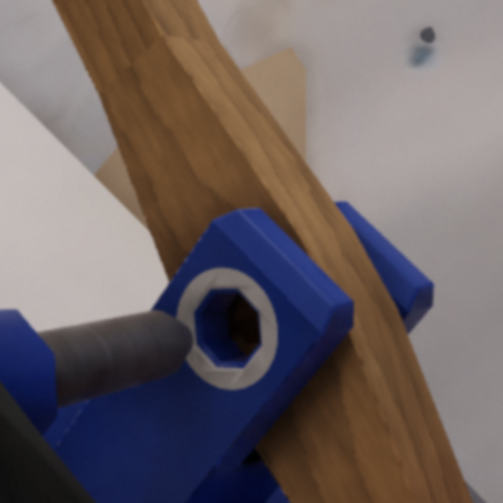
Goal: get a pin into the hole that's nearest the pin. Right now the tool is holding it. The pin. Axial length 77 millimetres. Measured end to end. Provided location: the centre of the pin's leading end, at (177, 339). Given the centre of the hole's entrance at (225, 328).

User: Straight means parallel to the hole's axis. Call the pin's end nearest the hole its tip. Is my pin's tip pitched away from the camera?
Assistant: Yes.

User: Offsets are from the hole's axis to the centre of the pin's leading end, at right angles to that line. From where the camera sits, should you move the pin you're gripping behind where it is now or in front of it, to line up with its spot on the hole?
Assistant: In front

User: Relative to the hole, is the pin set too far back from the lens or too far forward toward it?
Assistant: Too far back from the lens, 3.8 mm.

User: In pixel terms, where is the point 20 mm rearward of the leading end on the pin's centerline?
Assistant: (83, 361)

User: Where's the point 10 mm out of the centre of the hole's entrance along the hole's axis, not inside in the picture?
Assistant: (176, 340)

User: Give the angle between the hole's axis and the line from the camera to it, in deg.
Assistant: 36.0

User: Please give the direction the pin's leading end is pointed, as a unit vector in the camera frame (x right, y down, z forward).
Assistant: [0.54, -0.03, 0.84]

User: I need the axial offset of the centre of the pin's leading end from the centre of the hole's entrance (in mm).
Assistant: 5.0

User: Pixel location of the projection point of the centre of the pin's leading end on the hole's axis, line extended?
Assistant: (202, 334)

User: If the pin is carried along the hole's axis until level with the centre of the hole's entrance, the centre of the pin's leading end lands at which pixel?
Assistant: (201, 333)
